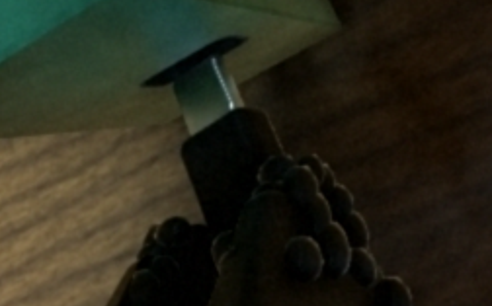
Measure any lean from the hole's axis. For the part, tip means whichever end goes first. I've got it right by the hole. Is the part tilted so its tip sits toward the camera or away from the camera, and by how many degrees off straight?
Tip away from the camera, 6°
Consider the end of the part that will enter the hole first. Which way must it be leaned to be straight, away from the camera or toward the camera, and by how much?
Toward the camera, 6°
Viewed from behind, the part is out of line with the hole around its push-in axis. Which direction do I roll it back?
Clockwise
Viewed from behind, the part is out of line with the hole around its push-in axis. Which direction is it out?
Counterclockwise
